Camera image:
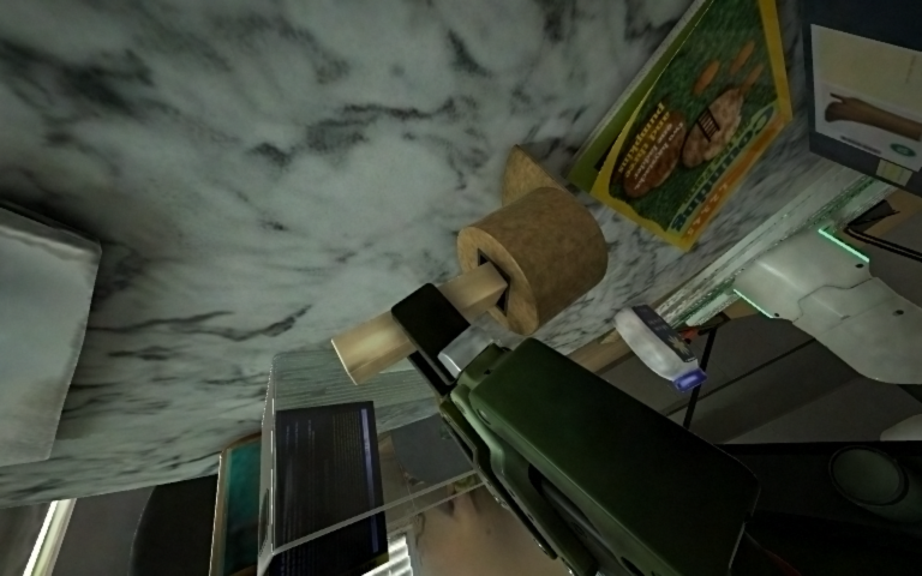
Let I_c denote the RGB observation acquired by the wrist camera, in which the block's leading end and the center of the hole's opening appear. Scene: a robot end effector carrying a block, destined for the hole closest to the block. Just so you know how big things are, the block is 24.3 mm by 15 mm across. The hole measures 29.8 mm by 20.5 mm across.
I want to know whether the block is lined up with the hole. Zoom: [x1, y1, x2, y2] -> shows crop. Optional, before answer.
[300, 140, 590, 430]
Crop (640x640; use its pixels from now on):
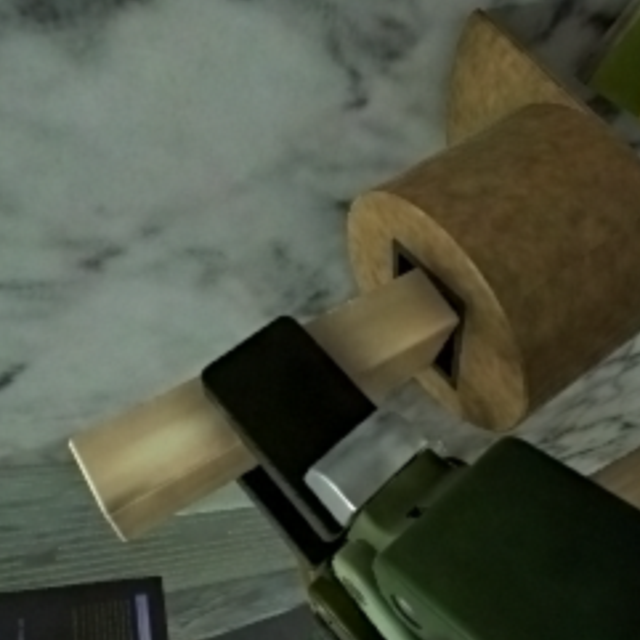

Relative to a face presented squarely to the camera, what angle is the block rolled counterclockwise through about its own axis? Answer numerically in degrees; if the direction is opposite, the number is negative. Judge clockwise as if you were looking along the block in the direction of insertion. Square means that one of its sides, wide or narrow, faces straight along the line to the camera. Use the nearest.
17.8

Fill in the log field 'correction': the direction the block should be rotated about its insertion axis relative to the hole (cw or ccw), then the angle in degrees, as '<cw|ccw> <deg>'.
ccw 13.3

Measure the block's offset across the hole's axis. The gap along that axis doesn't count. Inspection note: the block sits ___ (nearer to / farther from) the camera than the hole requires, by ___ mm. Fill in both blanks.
Nearer to, 7.2 mm

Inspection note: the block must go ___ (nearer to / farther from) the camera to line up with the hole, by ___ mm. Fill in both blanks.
Farther from, 7.2 mm

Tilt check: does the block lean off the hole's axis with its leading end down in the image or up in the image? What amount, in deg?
Down, 4.5°

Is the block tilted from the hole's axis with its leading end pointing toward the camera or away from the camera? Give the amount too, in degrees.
Away, 5.8°
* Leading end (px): (425, 319)
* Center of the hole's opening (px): (425, 317)
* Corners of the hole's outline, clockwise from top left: (398, 251), (458, 306), (450, 378), (399, 327)
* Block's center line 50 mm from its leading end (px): (229, 424)
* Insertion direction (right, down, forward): [0.81, -0.51, 0.30]
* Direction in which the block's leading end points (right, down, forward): [0.82, -0.42, 0.39]
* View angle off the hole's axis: 66.8°
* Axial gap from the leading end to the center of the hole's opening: 3.3 mm
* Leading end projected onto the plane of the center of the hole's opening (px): (436, 312)
